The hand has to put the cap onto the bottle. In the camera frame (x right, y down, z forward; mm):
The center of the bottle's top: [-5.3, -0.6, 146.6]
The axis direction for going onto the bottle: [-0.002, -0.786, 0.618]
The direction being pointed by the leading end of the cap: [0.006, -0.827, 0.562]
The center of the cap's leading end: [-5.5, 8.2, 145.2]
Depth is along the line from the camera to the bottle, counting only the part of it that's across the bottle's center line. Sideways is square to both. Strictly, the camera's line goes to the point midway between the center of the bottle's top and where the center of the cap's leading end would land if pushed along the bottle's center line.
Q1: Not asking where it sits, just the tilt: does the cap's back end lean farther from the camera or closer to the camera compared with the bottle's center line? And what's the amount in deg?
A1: farther, 4°

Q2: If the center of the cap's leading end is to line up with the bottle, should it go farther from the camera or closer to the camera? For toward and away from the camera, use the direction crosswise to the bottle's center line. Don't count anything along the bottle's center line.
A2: closer

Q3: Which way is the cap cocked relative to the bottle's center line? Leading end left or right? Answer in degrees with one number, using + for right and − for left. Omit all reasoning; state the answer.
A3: 0
